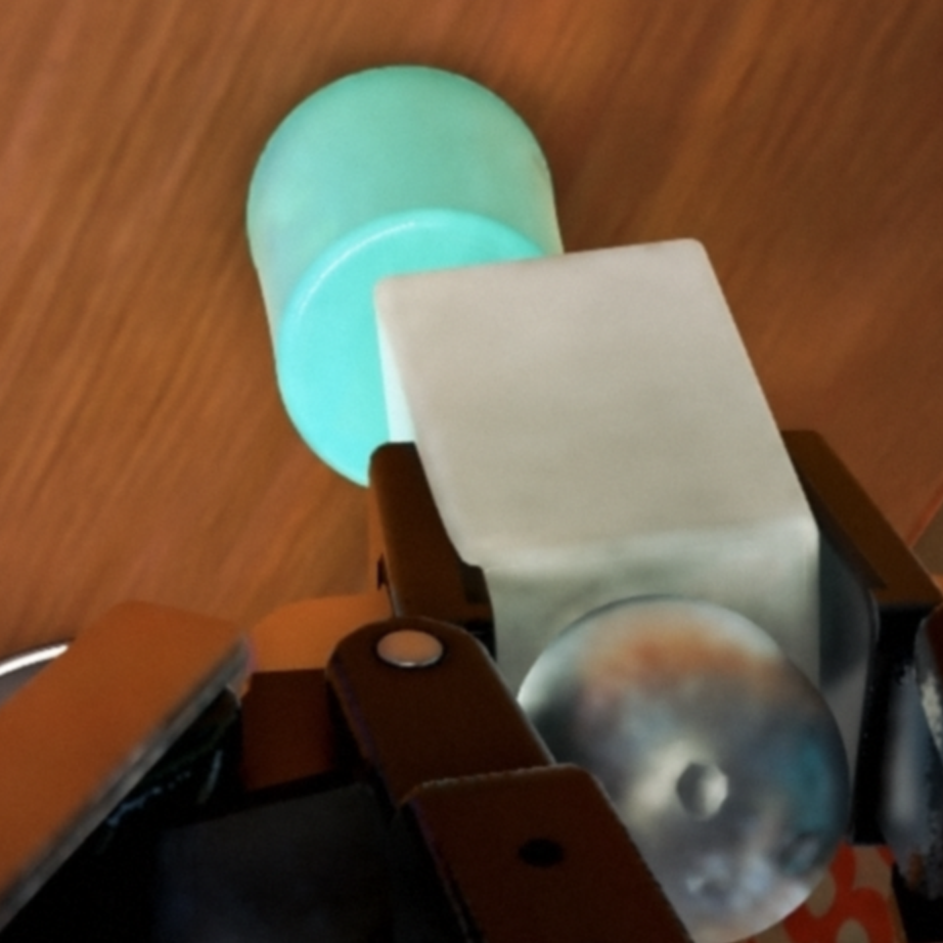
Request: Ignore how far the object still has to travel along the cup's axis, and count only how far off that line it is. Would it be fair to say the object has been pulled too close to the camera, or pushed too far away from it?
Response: pulled
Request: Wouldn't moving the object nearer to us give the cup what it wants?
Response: No
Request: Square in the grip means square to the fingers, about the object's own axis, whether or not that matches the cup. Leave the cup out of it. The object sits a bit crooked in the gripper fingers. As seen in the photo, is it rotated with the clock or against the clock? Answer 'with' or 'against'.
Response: against
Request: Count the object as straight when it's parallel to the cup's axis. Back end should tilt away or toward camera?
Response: toward
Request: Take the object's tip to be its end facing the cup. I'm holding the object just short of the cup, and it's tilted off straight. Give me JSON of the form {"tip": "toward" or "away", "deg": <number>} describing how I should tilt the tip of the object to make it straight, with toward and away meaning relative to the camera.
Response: {"tip": "away", "deg": 4}
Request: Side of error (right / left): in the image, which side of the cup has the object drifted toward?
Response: Right
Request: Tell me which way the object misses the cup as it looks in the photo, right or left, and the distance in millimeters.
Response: Right, 11.5 millimeters
